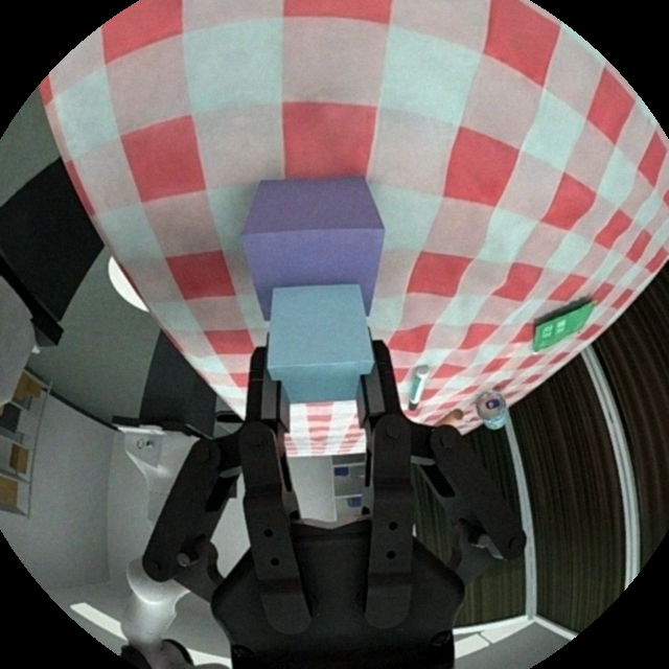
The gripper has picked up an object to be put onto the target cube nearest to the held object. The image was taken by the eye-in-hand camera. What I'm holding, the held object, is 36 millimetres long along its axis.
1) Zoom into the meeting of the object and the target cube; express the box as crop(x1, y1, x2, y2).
crop(230, 140, 500, 410)
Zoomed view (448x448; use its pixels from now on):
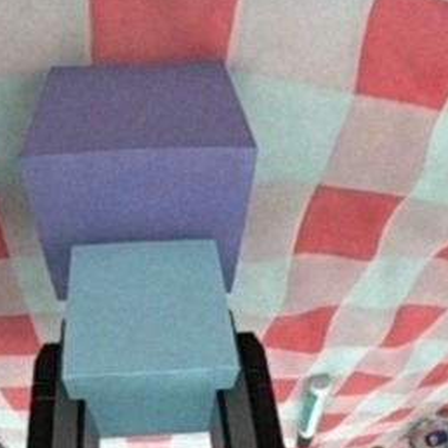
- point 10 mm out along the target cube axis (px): (142, 267)

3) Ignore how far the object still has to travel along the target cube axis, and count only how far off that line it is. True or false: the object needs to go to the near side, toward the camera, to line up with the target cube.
True

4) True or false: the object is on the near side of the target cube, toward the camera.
False
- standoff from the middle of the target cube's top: 2 mm
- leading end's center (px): (145, 287)

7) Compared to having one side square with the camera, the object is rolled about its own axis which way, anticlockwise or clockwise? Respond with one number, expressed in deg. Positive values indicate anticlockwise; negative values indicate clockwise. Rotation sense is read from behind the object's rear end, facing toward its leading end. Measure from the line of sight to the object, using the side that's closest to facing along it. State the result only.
-0.8

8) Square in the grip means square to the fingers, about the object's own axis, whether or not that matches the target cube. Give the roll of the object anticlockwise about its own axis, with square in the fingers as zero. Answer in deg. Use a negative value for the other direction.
-1.3
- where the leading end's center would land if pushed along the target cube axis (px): (145, 281)
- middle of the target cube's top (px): (141, 236)

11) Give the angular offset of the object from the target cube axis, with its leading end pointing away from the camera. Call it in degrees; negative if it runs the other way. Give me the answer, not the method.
+0.8
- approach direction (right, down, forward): [-0.07, -0.83, 0.55]

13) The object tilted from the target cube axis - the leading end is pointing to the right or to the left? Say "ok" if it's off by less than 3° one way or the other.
ok
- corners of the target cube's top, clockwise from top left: (15, 158), (261, 148), (232, 295), (56, 303)
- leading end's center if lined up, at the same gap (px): (141, 241)
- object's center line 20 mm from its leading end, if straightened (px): (148, 351)
